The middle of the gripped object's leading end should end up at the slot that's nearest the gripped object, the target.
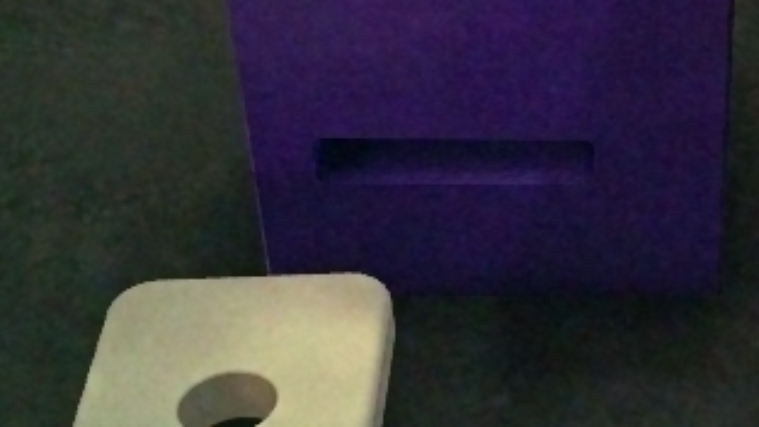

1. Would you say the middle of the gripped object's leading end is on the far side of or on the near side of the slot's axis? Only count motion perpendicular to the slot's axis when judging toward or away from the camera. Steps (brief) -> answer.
Leading end at (256, 294), slot at (454, 161)
Gap along the axis ≈ 16.7 mm
Pushed straight in, it lands at (273, 176)
Its miss has a component of 32.5 px to the far side
Scale that way ≈ 5.89 px/mm
Offset = 32.5 / 5.89 = 5.5 mm
Final answer: Far side

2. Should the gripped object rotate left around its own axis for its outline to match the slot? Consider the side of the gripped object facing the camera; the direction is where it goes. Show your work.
Across its leading end, its midline runs from (131, 301) to (380, 287)
Matched to the slot, that would run from (130, 293) to (380, 295)
So it's rolled about 4° left
Final answer: No

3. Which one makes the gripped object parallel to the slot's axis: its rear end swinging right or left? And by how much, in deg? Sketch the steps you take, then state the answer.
Leading end at (256, 294)
10 mm back along its center line: (242, 354)
If it were straight, that would be at (244, 370)
The difference has a component of 3.8 px left
At about 9.79 px/mm, that's 3.8 / 9.79 = 0.4 mm
Its rear end leans asin(0.4 / 10) = 2° that way, so its leading end points right
Final answer: 2 deg right

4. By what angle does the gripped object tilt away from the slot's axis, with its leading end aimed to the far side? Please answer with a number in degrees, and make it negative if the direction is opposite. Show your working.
Leading end at (256, 294)
10 mm back along its center line: (242, 354)
If it were straight, that would be at (244, 370)
The difference has a component of 13.6 px to the near side
At about 5.79 px/mm, that's 13.6 / 5.79 = 2.3 mm
Its rear end leans asin(2.3 / 10) = 13° that way, so its leading end points to the far side
Final answer: 13
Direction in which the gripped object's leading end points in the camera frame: [-0.03, -0.52, 0.85]
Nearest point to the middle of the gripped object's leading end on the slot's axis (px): (445, 279)
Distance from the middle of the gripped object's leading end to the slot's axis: 20.4 mm
